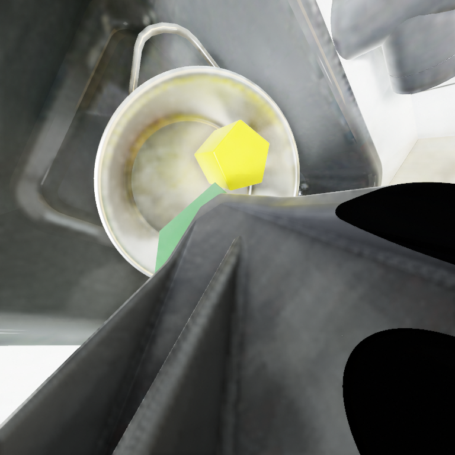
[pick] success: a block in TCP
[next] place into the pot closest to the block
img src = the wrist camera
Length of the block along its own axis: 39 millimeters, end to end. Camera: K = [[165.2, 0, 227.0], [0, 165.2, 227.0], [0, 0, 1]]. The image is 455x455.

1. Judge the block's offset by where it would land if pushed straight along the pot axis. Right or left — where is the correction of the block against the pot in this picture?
Right
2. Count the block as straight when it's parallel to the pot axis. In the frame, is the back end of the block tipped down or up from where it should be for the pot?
down
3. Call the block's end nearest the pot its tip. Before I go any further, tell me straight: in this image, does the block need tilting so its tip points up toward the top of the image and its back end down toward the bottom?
No
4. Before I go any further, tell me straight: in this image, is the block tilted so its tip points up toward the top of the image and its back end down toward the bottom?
Yes
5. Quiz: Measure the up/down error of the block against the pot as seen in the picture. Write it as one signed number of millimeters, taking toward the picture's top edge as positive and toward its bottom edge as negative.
-10.0 mm
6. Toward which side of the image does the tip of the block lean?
Right
